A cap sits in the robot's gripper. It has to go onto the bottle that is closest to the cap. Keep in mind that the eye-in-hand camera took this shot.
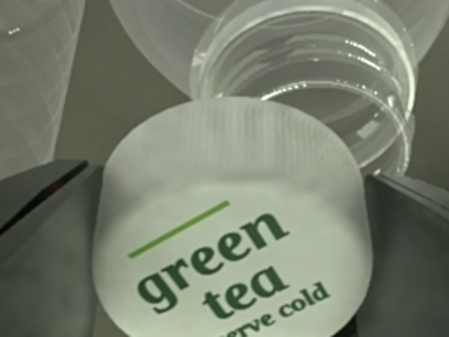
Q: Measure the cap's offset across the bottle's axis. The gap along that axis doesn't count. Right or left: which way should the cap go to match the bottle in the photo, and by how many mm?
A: Right, 10.4 mm
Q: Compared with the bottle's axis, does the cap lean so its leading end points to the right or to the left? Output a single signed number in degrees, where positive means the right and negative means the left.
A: 1
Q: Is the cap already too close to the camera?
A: Yes
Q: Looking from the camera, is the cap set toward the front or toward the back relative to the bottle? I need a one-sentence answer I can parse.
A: It is set toward the front.
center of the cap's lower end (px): (232, 203)
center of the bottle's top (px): (314, 158)
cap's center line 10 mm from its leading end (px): (233, 265)
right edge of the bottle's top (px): (412, 149)
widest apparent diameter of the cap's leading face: 264 px
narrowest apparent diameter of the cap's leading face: 197 px
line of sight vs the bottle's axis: 40°
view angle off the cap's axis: 42°
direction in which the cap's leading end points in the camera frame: [-0.05, -0.63, 0.78]
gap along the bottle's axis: 10.9 mm
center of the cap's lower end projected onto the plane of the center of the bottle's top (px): (230, 145)
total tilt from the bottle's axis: 1°
